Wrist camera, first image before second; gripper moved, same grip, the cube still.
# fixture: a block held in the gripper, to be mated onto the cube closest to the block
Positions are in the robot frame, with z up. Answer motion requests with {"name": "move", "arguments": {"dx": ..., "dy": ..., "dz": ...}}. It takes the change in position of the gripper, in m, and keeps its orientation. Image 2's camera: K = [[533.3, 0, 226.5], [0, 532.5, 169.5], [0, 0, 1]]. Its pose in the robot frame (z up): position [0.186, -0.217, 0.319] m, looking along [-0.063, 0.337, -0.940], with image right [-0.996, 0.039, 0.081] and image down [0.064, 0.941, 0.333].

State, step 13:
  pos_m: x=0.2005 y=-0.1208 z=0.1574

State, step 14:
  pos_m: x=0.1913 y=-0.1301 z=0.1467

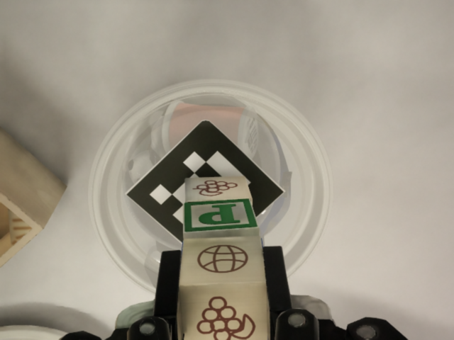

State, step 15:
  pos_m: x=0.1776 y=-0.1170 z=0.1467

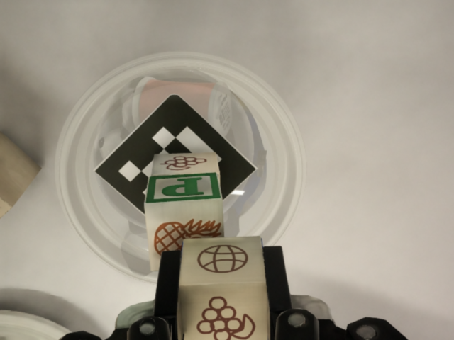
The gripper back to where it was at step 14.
{"name": "move", "arguments": {"dx": 0.0137, "dy": -0.0131, "dz": 0.0000}}
